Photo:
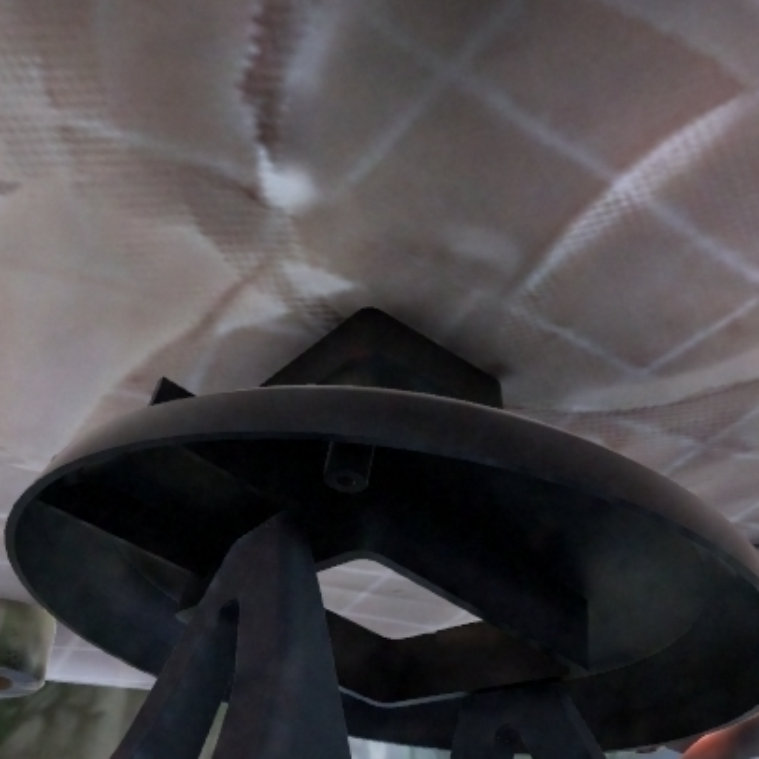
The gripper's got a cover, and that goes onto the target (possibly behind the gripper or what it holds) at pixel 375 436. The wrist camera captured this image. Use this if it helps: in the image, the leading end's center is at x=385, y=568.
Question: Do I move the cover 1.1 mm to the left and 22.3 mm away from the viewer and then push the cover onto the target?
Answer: No. Swing the cover's tail end 10° to the right, pivoting on its leading end. Then make that move, and push it straight on.
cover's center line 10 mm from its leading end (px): x=376, y=621
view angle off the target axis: 57°
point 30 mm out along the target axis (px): x=379, y=556
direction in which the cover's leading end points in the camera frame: [0.15, -0.78, 0.61]
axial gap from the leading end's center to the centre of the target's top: 42.7 mm
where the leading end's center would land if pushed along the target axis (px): x=379, y=380
